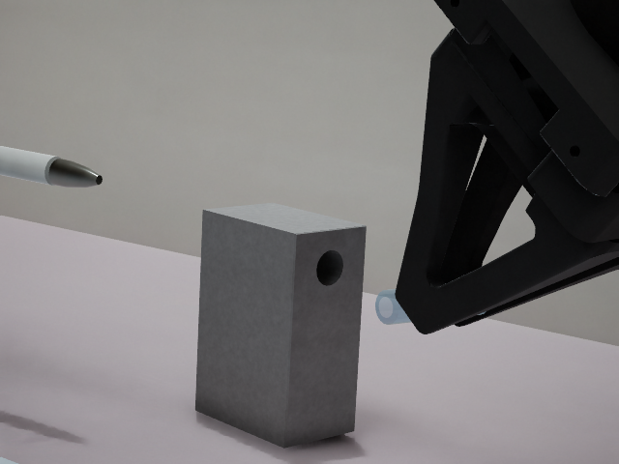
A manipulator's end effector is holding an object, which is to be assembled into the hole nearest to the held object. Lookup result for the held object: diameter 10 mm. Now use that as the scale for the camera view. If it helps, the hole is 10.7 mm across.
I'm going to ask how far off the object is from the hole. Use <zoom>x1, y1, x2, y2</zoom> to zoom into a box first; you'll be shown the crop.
<zoom>290, 220, 420, 350</zoom>
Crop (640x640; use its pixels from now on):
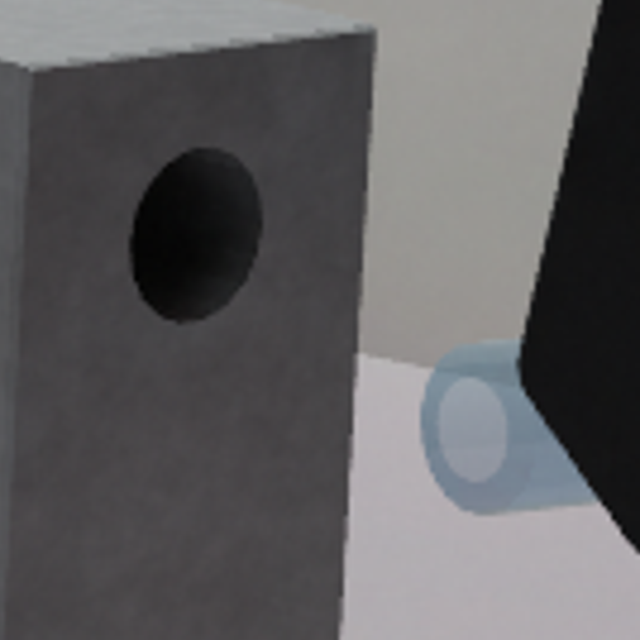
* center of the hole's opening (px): [196, 235]
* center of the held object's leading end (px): [472, 429]
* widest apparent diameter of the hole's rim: 178 px
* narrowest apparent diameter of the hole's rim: 126 px
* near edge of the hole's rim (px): [134, 216]
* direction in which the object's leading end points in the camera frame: [-0.70, 0.11, 0.70]
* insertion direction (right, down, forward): [-0.66, -0.17, 0.73]
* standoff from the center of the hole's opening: 23.9 mm
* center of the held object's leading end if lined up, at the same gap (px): [480, 314]
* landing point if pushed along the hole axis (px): [190, 345]

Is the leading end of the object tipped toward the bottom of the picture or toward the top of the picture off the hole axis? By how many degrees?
down, 17°

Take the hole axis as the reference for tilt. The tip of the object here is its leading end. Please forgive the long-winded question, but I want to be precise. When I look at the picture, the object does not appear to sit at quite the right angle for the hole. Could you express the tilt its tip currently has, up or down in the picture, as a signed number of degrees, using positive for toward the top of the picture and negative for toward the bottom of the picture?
-17°

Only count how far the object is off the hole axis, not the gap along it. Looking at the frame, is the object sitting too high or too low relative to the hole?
Too low

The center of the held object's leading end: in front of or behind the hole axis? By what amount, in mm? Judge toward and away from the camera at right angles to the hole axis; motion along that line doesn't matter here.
behind, 2.0 mm

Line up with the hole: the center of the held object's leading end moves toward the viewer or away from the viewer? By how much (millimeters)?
toward, 2.0 mm
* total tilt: 17°
